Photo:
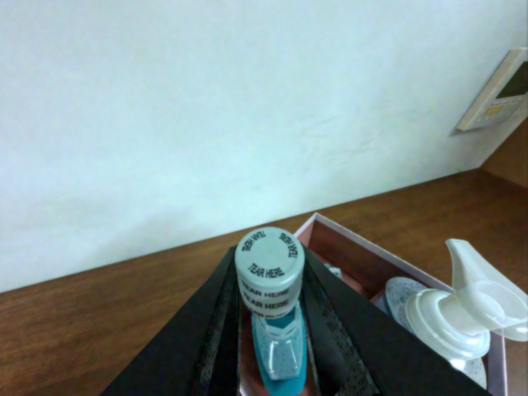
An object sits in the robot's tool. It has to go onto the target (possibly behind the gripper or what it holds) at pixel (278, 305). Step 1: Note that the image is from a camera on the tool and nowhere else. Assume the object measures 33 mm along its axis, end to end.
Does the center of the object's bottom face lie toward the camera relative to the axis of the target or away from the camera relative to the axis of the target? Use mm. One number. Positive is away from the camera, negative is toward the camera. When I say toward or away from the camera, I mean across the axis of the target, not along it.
3.5
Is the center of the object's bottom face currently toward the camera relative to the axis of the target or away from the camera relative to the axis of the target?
away
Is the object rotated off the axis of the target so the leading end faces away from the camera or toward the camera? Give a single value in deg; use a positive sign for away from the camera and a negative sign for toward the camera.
-5
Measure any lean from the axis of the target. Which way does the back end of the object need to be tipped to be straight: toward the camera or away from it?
The back end needs to be tipped toward the camera.
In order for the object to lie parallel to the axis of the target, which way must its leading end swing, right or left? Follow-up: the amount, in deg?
0 deg
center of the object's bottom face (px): [270, 286]
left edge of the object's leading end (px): [242, 284]
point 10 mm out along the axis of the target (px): [279, 300]
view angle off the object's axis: 26 deg
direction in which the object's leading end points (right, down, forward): [0.03, 0.80, 0.60]
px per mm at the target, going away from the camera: 1.8
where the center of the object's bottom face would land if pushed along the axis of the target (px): [270, 299]
